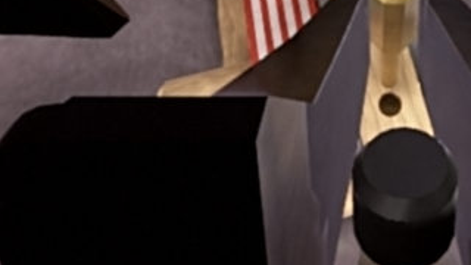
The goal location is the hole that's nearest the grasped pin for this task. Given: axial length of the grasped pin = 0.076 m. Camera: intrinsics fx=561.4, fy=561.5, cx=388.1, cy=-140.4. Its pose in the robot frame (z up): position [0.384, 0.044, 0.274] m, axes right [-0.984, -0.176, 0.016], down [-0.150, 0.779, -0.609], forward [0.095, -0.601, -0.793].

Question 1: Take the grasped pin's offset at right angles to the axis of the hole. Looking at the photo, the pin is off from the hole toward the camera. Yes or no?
No
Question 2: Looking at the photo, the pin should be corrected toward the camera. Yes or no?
Yes
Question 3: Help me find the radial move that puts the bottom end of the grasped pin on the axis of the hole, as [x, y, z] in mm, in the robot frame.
[-1.8, 7.0, 0.0]
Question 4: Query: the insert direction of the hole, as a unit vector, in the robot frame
[0.00, 0.00, -1.00]
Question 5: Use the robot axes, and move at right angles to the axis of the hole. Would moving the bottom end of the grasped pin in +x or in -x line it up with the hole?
-x
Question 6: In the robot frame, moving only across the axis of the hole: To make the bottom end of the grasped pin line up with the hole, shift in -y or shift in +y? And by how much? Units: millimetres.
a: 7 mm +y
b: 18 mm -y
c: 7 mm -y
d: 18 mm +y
a
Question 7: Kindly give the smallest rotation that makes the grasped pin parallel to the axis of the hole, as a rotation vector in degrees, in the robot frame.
[0, 0, 0]
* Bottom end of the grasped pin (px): (388, 80)
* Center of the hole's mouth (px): (390, 104)
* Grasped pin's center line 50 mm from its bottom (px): (392, 22)
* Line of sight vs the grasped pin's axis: 16°
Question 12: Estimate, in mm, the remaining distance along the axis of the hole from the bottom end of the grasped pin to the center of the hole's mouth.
Hard to tell when looking along the axis: roughly 0 to 6 mm. A side view would help.
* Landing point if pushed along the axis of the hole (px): (388, 81)
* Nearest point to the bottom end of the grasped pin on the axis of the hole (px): (390, 103)
